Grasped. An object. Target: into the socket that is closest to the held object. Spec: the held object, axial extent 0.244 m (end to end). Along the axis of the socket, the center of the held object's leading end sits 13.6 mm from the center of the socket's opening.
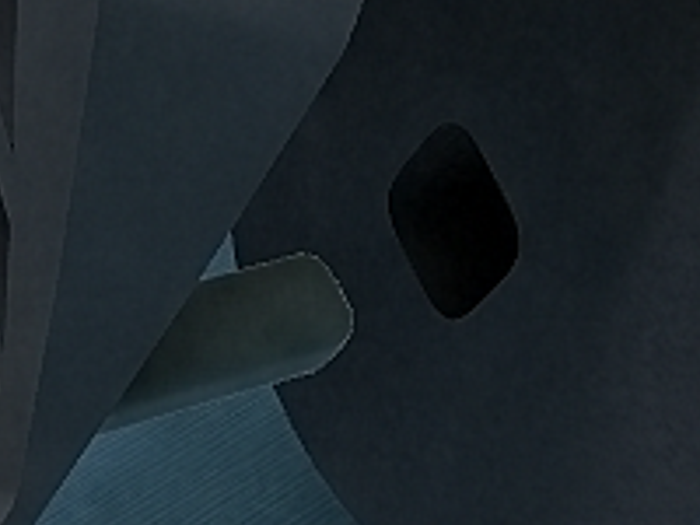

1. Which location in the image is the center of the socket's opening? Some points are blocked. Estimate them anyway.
(451, 222)
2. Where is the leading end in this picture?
(323, 308)
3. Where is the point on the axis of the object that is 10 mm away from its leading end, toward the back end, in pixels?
(199, 343)
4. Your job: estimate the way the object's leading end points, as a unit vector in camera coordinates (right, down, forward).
[0.80, -0.25, 0.54]
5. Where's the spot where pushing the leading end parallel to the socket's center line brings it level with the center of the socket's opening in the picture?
(480, 274)
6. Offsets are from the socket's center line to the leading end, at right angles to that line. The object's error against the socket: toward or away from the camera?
Toward
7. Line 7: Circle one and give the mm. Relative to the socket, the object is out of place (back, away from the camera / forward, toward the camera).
Forward, toward the camera, 2.1 mm
